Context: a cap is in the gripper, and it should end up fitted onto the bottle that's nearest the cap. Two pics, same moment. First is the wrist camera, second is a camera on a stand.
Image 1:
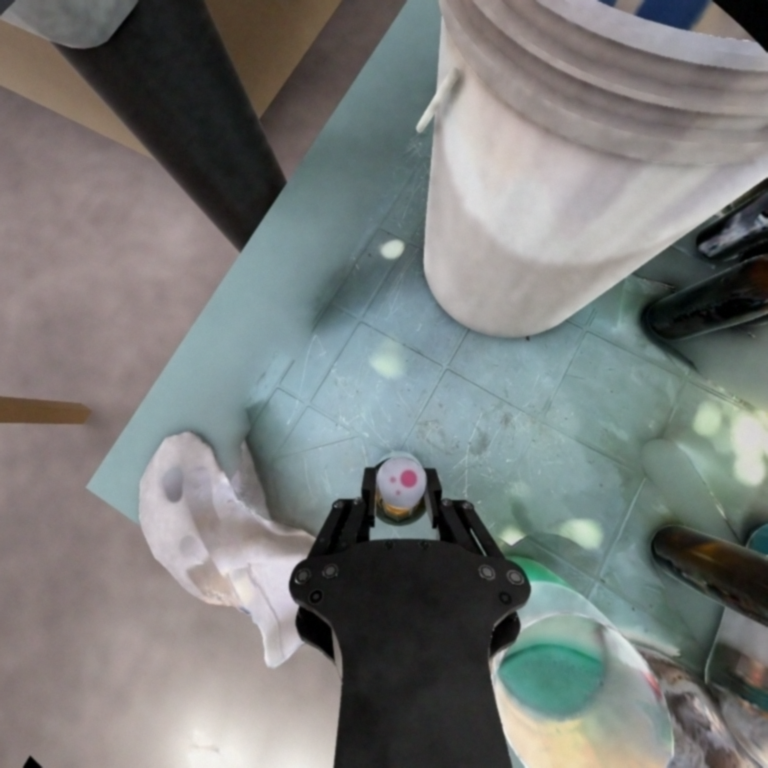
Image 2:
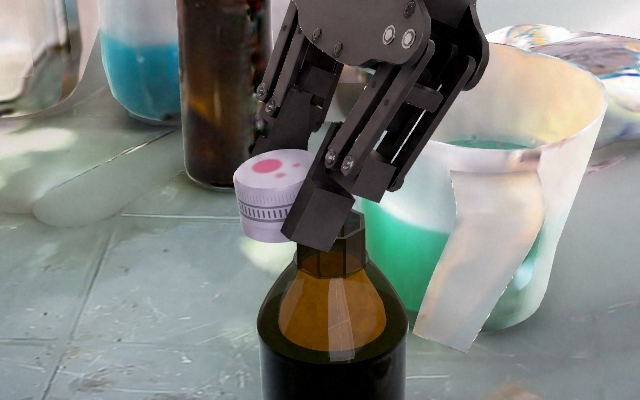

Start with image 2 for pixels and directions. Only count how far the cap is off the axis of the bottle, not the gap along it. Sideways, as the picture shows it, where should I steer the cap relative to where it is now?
Further right
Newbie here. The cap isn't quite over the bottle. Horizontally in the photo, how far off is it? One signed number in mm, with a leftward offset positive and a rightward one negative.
+13.9 mm
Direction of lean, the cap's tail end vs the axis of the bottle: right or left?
Left
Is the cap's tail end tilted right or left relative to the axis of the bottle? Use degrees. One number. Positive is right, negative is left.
-7.5
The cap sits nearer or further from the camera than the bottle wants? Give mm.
Nearer, 4.9 mm.
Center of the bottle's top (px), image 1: [398, 503]
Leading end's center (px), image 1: [399, 480]
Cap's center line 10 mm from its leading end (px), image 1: [401, 481]
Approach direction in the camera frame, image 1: [0.06, 0.16, 0.99]
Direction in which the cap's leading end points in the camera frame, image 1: [-0.01, 0.27, 0.96]
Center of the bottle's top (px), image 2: [330, 221]
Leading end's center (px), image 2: [287, 219]
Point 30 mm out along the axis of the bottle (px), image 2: [329, 137]
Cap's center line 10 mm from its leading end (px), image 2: [282, 192]
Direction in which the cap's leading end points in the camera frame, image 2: [0.15, 0.88, 0.46]
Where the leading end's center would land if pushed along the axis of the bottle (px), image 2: [287, 230]
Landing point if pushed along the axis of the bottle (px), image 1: [399, 479]
